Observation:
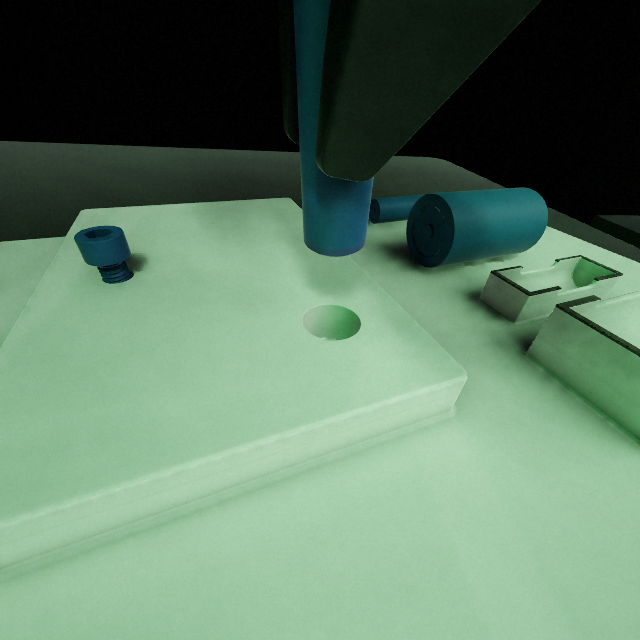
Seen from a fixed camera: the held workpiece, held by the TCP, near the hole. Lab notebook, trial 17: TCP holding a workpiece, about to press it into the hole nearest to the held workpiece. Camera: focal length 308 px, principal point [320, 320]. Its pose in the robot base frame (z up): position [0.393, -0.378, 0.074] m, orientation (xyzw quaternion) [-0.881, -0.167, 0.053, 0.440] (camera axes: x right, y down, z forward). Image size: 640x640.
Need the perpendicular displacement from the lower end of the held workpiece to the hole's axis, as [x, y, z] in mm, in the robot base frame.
[2.5, -4.5, 0.0]
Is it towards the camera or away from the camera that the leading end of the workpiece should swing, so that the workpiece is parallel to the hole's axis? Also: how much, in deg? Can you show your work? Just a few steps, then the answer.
If it were straight, the workpiece would be seen about 67° from end-on
It's seen about 58° from end-on
Its back end leans 67 - 58 = 9° towards the camera, so its leading end points away from the camera
So: 9 degrees towards
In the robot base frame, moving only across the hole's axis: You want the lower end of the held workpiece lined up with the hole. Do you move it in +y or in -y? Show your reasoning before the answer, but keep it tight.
Move right ≈ 1.2 mm, along [0.96, 0.26, 0.00]
Move away from the camera ≈ -5.0 mm, along [-0.26, 0.96, 0.00]
y: 1.2 × 0.26 + -5.0 × 0.96 = -4.5 mm
So: -y
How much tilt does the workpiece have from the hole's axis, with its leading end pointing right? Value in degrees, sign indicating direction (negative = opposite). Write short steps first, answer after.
Leading end at [334, 240]
10 mm back along its center line: [336, 202]
If it were straight, that would be at [338, 200]
The difference has a component of 1.4 px left
At about 4.2 px/mm, that's 1.4 / 4.2 = 0.3 mm
Its back end leans asin(0.3 / 10) = 2° that way, so its leading end points right
So: +2
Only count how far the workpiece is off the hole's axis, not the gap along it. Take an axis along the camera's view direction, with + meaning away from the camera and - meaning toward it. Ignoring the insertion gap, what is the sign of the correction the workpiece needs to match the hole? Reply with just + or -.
-
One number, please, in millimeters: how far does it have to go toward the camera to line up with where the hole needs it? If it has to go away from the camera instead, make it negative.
+5.0 mm
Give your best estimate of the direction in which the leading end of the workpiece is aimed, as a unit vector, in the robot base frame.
[-0.01, 0.16, -0.99]
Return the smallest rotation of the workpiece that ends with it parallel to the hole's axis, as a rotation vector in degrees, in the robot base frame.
[-9, 0, 0]
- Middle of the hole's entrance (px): [331, 320]
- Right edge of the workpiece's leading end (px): [365, 241]
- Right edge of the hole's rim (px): [360, 323]
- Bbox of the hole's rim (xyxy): [302, 304, 360, 339]
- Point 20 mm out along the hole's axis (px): [337, 257]
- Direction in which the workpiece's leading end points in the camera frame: [-0.01, 0.69, 0.72]
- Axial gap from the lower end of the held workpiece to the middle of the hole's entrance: 22.4 mm
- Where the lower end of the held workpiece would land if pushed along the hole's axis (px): [328, 310]
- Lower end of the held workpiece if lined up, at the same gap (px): [338, 248]
